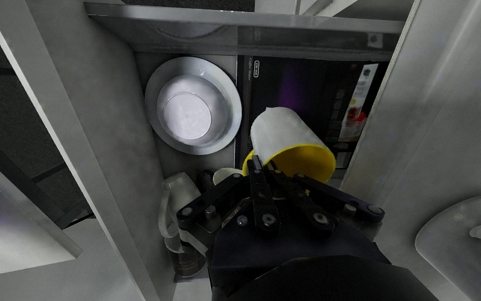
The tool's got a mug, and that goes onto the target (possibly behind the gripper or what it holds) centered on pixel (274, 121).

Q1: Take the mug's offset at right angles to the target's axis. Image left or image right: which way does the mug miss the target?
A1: Image left
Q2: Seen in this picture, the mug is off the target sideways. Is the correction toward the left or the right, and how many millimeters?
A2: Toward the right, 13.4 mm
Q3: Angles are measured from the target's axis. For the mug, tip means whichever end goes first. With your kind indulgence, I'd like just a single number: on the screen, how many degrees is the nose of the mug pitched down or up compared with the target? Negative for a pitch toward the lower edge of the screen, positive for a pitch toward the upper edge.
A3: +12.3°
